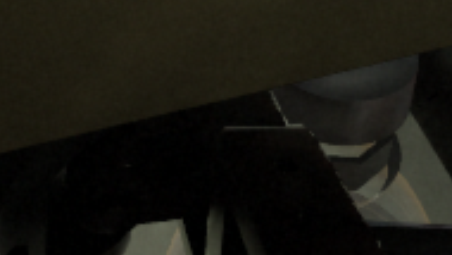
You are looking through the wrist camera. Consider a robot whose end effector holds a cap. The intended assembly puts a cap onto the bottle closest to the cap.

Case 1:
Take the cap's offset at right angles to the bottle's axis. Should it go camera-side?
Yes.
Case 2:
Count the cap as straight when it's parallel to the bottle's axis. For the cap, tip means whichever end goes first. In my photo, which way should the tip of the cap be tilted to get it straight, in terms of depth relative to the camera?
Away from the camera
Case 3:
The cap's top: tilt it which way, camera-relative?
Toward the camera.
